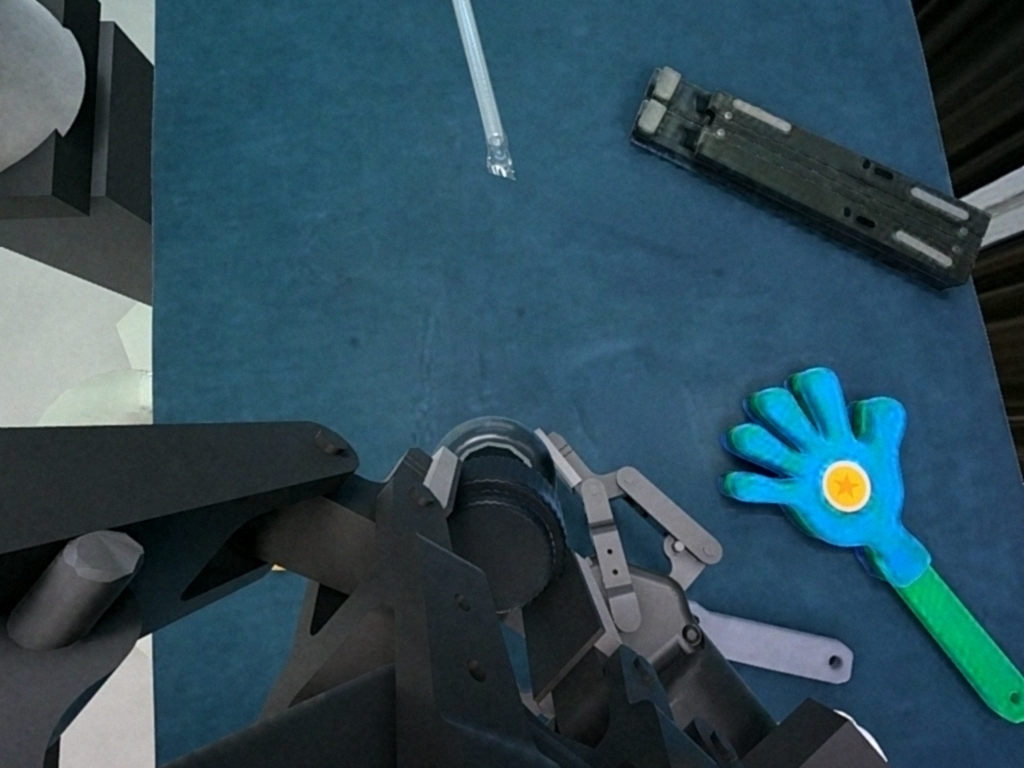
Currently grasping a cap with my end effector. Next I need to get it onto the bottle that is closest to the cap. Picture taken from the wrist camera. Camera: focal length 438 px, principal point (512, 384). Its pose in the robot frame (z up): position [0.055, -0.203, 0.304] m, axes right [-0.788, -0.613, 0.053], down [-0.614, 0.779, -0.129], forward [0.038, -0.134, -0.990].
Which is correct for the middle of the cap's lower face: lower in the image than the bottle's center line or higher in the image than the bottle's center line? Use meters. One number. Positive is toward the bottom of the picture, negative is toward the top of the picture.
0.0054
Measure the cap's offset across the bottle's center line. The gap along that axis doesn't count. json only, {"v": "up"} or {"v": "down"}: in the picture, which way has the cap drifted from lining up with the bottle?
{"v": "down"}
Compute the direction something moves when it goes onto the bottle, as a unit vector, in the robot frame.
[0.00, 0.00, -1.00]
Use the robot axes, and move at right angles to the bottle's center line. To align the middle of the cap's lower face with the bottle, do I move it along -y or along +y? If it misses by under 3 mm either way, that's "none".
-y
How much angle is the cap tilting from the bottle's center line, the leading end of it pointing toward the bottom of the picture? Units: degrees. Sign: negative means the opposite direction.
-20
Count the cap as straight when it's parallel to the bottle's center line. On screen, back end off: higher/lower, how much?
Lower, 20°
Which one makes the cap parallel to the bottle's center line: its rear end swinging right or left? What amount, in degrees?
Right, 4 degrees
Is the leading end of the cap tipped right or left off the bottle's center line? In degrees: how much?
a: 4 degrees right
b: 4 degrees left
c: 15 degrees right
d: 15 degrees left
a
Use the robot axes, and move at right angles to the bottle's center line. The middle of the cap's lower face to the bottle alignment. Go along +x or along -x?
+x
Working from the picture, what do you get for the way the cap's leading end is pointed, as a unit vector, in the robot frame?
[0.15, -0.32, -0.94]
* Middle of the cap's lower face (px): (493, 519)
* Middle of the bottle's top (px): (492, 487)
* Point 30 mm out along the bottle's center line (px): (493, 496)
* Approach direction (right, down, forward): [-0.05, 0.13, 0.99]
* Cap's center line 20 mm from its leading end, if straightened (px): (494, 532)
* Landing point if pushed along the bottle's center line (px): (492, 500)
